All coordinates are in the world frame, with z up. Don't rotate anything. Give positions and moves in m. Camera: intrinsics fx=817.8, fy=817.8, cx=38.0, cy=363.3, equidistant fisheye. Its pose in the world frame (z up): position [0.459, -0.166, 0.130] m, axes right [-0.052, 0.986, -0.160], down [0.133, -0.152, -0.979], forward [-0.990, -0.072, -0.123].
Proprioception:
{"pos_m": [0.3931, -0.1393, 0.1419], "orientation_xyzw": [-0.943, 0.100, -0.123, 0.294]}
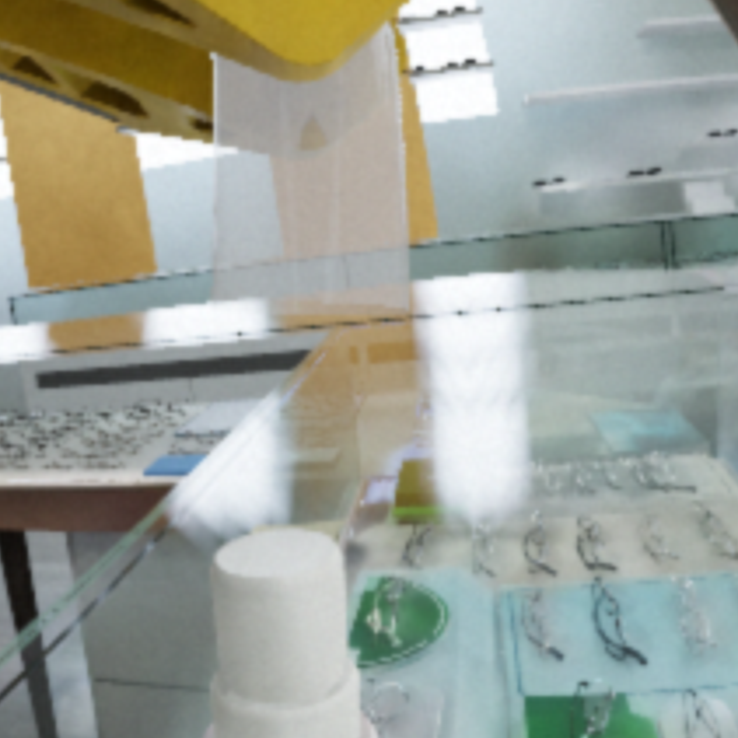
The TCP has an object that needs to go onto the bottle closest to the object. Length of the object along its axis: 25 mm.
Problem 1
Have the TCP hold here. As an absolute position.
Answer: [0.3931, -0.1393, 0.1419]
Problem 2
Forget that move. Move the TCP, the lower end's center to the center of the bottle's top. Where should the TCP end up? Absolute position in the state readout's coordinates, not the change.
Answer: [0.3870, -0.1432, 0.1193]
